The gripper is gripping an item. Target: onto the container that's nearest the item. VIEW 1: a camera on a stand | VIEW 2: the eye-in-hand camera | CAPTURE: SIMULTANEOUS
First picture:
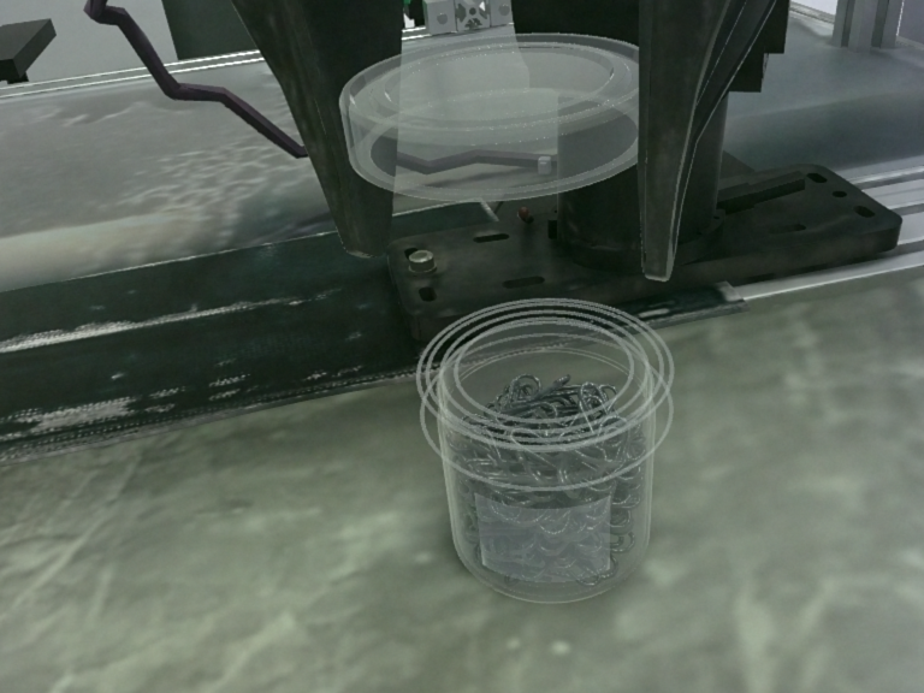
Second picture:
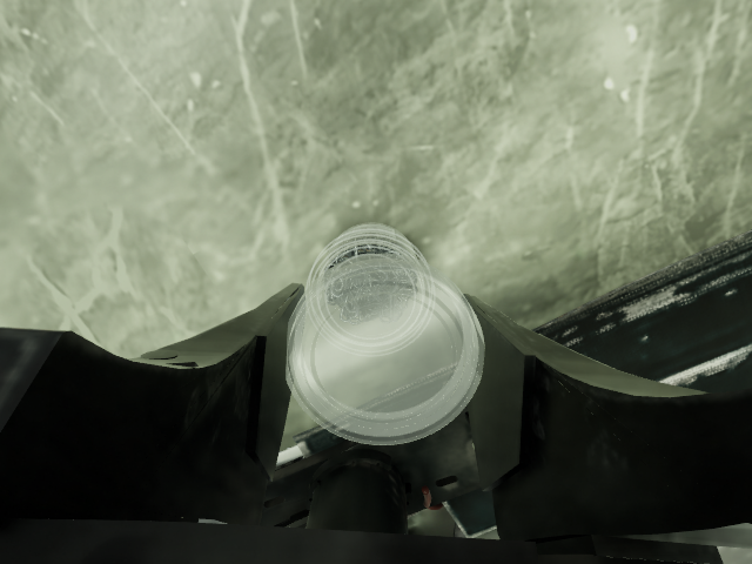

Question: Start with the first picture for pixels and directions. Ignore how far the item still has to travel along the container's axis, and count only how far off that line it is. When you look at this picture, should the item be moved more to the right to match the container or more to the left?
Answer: right

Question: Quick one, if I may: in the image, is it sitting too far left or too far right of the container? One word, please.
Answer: left

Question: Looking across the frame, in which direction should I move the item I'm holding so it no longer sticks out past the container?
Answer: To the right.

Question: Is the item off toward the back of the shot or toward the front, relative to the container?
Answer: Toward the front
